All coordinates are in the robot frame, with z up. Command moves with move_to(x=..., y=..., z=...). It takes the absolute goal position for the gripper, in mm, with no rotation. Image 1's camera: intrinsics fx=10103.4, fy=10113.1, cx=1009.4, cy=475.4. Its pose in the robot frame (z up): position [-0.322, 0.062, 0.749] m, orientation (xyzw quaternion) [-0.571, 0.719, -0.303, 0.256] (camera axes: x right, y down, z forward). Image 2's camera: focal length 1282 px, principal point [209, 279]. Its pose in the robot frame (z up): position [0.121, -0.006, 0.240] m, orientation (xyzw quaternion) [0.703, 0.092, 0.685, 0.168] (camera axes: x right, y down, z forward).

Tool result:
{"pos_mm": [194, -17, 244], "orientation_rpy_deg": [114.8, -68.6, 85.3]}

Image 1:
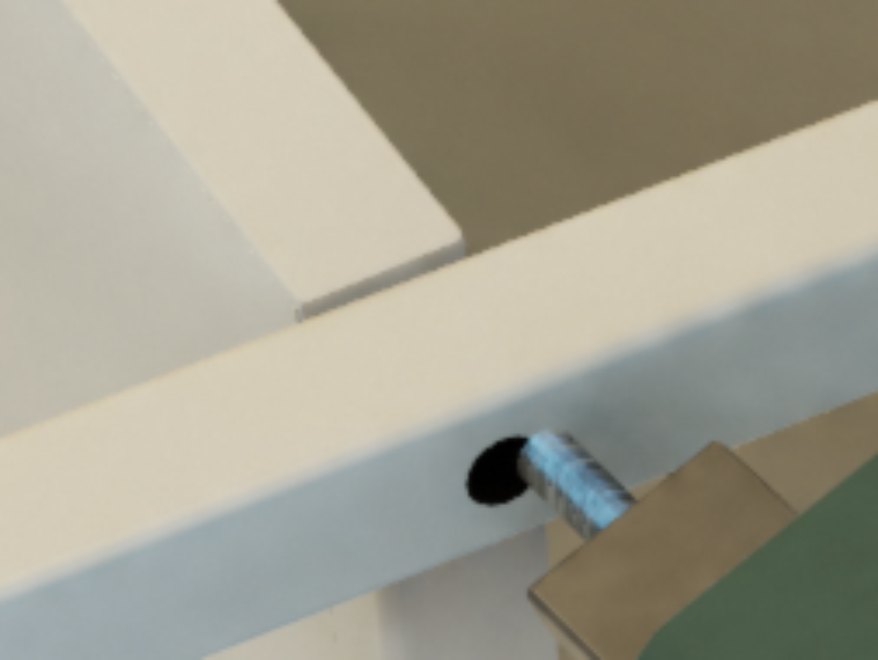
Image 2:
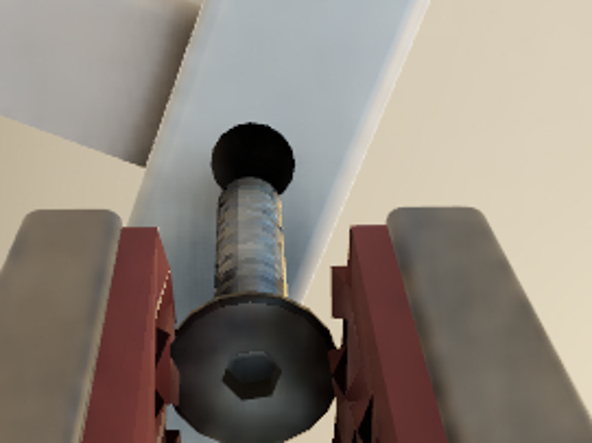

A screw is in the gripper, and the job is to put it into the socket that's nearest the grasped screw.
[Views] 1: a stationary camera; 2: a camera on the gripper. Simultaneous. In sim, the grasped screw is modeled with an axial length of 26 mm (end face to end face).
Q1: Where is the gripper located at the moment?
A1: [194, -17, 244]

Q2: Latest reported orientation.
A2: [114.8, -68.6, 85.3]
